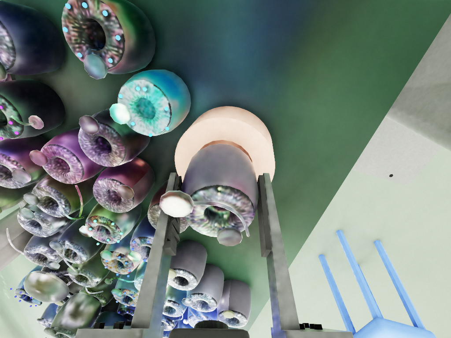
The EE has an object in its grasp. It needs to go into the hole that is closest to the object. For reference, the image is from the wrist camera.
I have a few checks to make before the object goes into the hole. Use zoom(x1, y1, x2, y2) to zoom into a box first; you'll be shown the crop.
zoom(150, 70, 330, 250)
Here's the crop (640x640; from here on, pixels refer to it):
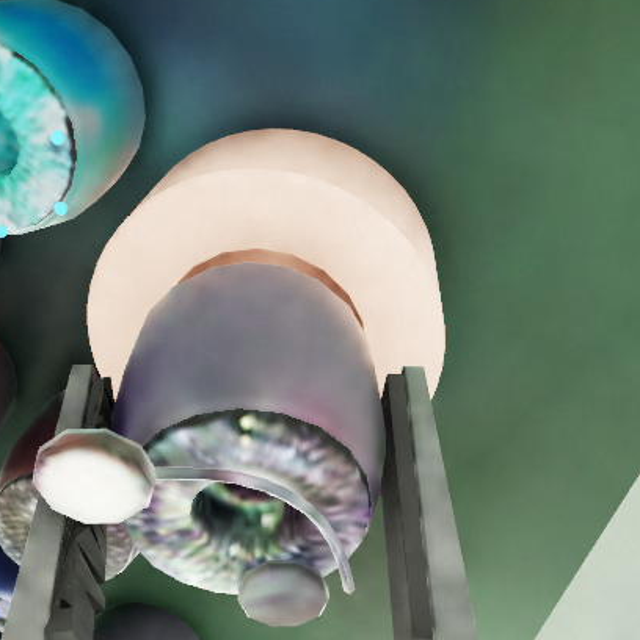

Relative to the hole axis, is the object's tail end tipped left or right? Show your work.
Leading end at x=252, y=357
50 mm back along its center line: x=244, y=532
If it were straight, that would be at x=204, y=510
The difference has a component of 44.5 px right
At about 6.11 px/mm, that's 44.5 / 6.11 = 7.3 mm
Its tail end leans asin(7.3 / 50) = 8° that way, so its leading end points left
So: Right

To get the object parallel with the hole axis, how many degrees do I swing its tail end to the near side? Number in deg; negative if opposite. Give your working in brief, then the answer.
If it were straight, the object would be seen about 31° from end-on
It's seen about 35° from end-on
Its tail end leans 35 - 31 = 4° to the far side, so its leading end points to the near side
So: 4

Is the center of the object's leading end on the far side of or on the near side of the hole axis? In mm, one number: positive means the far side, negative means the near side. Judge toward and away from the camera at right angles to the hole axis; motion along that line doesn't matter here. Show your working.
Leading end at x=252, y=357, hole at x=260, y=347
Gap along the axis ≈ 21.4 mm
Pushed straight in, it lands at x=266, y=313
Its miss has a component of 33.3 px to the near side
Scale that way ≈ 3.51 px/mm
Offset = 33.3 / 3.51 = 9.5 mm
So: -9.5
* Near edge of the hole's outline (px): x=289, y=253
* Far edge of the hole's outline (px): x=235, y=428
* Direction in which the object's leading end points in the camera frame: [0.01, -0.57, 0.82]
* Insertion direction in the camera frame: [0.14, -0.49, 0.86]
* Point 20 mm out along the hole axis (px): x=248, y=389
